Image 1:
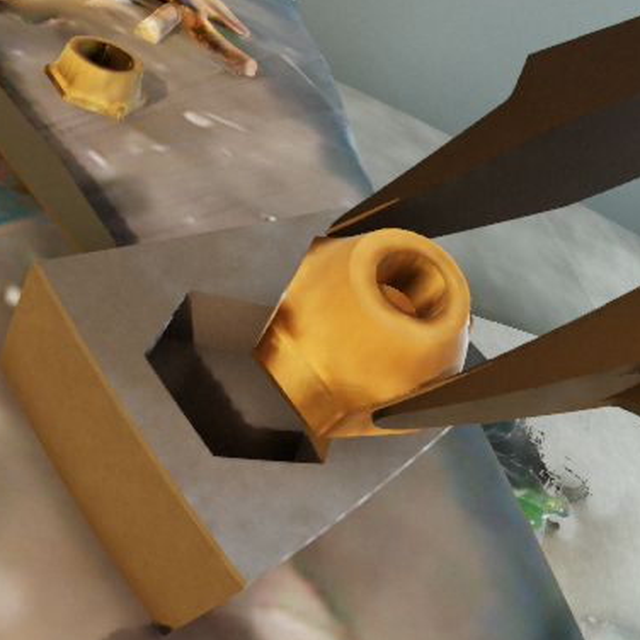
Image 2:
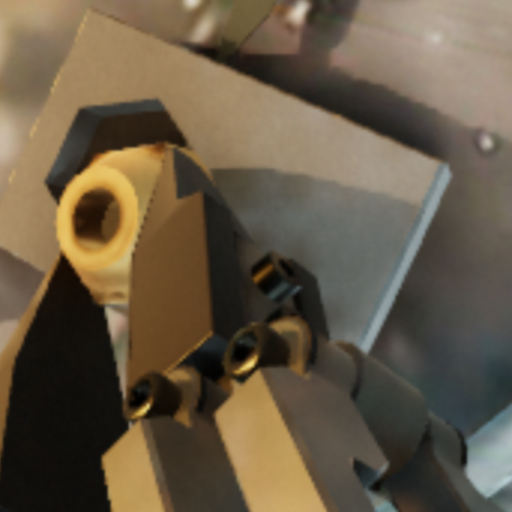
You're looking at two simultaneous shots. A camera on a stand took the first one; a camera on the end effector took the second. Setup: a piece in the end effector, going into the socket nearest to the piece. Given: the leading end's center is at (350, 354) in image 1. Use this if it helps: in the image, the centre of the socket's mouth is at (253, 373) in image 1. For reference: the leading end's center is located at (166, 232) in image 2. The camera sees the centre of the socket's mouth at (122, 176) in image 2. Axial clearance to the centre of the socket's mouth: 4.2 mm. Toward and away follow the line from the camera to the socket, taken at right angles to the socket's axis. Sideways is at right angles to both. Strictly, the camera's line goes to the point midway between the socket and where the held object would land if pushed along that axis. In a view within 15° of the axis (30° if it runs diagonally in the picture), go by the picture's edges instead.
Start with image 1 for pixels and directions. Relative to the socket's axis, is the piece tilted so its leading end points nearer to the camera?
no
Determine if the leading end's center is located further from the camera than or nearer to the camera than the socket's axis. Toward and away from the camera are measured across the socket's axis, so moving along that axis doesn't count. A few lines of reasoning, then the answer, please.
Image 1: leading end at (350, 354), socket at (253, 373)
Image 2: leading end at (166, 232), socket at (122, 176)
Let g be the gap along the axis, d the offset away from image 1's camera, and s the offset to the right in image 1
s ≈ 8.0 mm
In image 1 it looks 10.2 mm out along the axis: 0.72 g + 0.69 d - 0.05 s = 10.2
In image 2 it looks -9.2 mm out along the axis: 0.36 g - 0.93 d - 0.08 s = -9.2
Solving: g = 4.3 mm, d = 10.9 mm
So: further
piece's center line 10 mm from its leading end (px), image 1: (381, 319)
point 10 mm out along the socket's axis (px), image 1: (292, 325)
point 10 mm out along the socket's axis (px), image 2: (101, 170)
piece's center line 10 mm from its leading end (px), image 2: (129, 225)
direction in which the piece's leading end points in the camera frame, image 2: [0.60, 0.26, 0.76]
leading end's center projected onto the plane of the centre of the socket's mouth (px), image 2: (174, 233)
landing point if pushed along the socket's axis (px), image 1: (334, 372)
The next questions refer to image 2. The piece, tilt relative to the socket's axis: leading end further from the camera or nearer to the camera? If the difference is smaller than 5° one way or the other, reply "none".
nearer
